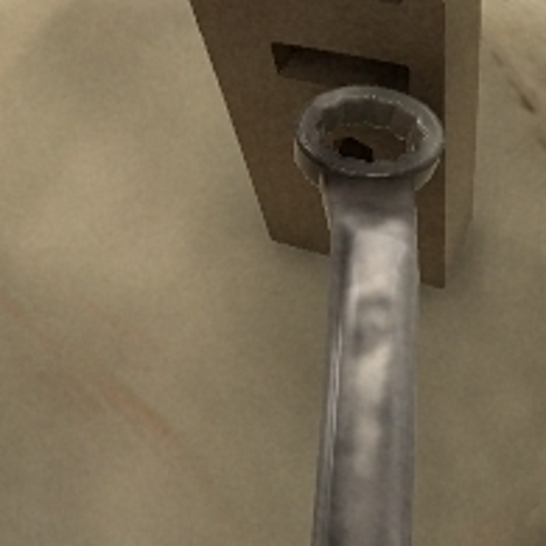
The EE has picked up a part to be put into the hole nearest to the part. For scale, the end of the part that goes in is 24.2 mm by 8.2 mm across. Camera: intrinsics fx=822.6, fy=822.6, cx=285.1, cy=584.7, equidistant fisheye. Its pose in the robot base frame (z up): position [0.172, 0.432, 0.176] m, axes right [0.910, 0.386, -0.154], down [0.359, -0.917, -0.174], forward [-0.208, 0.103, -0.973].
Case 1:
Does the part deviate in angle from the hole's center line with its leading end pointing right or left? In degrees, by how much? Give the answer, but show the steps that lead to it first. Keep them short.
Leading end at (368, 97)
50 mm back along its center line: (359, 368)
If it were straight, that would be at (247, 338)
The difference has a component of 113.5 px right
At about 6.86 px/mm, that's 113.5 / 6.86 = 16.5 mm
Its back end leans asin(16.5 / 50) = 19° that way, so its leading end points left
=> 19° left
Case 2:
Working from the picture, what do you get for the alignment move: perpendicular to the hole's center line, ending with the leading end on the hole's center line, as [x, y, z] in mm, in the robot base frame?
[-6.9, 0.0, -0.2]
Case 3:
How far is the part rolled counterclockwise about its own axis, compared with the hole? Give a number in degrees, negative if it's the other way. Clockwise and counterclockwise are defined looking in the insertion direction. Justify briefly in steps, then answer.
Across its leading end, its midline runs from (330, 94) to (406, 100)
Matched to the hole, that would run from (330, 98) to (406, 96)
So it's rolled about 10° clockwise
=> -10
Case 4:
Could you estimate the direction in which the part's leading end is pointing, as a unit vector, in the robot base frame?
[-0.32, 0.94, 0.10]
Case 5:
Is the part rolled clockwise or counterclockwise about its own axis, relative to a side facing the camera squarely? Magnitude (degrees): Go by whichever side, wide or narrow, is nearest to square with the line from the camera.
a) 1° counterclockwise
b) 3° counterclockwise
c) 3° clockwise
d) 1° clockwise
c
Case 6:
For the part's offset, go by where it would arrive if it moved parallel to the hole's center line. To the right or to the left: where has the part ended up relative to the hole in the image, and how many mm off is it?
To the right, 6.3 mm
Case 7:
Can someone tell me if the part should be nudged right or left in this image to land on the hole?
It should be nudged left.
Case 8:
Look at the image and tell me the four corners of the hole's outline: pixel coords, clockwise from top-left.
(269, 40), (409, 66), (411, 103), (278, 77)
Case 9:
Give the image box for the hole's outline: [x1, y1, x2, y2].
[269, 40, 411, 103]
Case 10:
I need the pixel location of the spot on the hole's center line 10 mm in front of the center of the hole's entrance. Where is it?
(319, 109)
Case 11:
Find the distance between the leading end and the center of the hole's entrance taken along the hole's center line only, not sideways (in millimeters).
5.0
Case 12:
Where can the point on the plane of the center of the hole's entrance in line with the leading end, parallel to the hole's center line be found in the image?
(378, 78)
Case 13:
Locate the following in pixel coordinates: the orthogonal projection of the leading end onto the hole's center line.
(330, 89)
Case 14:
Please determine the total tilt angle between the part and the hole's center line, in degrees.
19
